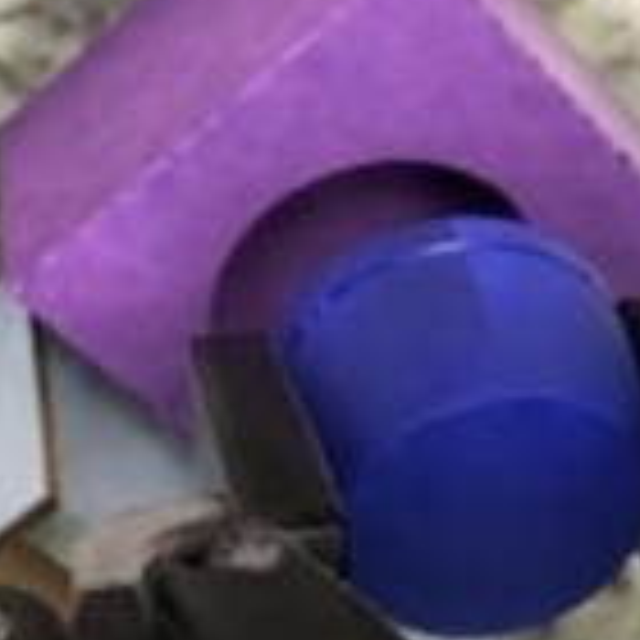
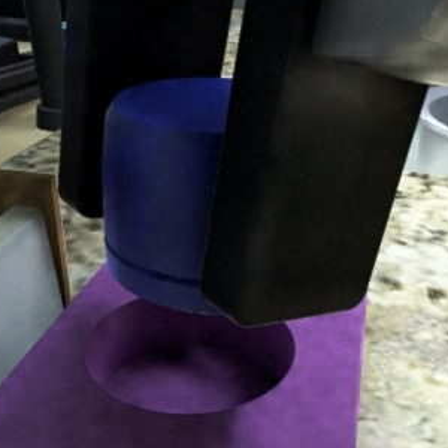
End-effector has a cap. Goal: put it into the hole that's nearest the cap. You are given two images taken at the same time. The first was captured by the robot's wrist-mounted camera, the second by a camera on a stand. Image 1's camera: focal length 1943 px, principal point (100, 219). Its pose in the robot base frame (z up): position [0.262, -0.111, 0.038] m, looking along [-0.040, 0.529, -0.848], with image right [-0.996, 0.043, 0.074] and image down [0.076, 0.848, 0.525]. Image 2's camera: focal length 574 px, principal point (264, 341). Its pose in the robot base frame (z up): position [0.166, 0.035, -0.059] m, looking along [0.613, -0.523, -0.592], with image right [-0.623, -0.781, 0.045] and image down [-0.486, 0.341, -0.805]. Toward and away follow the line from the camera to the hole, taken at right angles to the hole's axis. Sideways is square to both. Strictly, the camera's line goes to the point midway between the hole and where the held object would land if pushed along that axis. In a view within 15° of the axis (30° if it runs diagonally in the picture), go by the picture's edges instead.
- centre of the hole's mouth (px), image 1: (378, 307)
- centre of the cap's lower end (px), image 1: (436, 362)
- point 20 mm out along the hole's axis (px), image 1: (423, 436)
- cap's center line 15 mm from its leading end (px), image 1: (477, 470)
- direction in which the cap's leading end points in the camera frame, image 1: [-0.08, -0.53, 0.84]
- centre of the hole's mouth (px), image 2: (191, 342)
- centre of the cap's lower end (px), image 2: (220, 258)
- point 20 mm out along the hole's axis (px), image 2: (187, 225)
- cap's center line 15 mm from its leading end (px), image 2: (219, 154)
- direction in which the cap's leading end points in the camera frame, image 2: [-0.04, 0.80, 0.60]
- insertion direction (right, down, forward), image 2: [-0.04, 0.80, 0.59]
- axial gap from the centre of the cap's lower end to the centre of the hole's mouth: 14.7 mm
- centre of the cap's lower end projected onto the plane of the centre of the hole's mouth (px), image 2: (220, 340)
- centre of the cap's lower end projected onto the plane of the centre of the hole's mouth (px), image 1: (402, 270)

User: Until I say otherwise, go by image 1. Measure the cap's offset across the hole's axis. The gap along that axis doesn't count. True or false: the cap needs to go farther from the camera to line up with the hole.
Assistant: True

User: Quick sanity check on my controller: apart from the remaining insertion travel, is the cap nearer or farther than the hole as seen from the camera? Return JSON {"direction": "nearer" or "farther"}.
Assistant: {"direction": "nearer"}

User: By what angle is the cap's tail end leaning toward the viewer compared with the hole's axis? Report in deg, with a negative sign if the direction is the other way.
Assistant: 0

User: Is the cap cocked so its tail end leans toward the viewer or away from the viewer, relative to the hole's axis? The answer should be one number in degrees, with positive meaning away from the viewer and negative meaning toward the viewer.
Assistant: 0
